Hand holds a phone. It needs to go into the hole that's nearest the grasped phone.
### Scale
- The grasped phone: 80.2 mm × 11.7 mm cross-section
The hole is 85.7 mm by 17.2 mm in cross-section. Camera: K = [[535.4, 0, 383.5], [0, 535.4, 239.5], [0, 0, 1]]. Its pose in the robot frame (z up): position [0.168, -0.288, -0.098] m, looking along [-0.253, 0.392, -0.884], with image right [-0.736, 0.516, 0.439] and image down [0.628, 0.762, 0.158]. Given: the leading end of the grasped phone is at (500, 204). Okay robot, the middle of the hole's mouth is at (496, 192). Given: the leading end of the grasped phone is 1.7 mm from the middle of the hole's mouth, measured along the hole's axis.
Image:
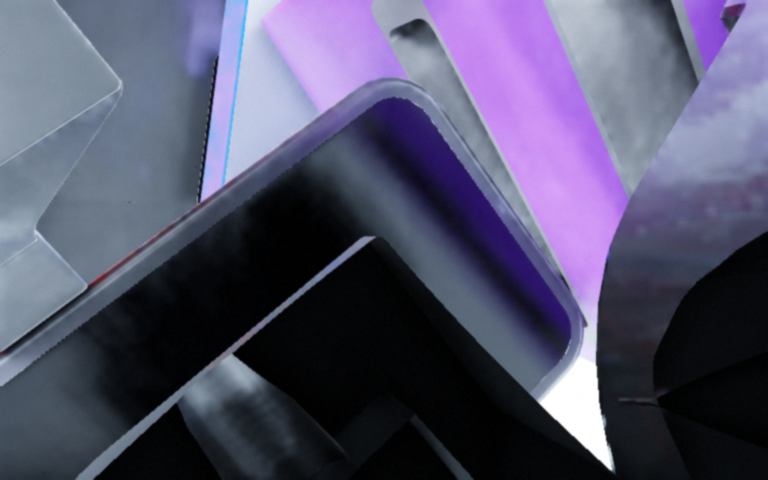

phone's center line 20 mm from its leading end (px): (438, 259)
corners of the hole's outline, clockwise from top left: (385, 32), (425, 14), (592, 331), (543, 312)
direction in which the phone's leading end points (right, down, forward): [0.74, -0.62, 0.26]
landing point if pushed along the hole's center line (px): (505, 200)
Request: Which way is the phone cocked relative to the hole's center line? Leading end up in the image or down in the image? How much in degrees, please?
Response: 0°
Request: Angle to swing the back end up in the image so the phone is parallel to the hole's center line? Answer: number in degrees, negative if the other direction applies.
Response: 0
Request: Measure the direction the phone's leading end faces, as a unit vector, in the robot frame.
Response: [-1.00, 0.01, -0.01]
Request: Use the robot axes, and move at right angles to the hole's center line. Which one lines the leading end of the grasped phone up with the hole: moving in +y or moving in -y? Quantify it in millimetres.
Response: -y, 2.1 mm
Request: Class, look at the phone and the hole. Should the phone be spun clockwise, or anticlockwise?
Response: clockwise
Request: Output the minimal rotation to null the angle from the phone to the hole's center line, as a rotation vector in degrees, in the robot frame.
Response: [0, 0, 0]
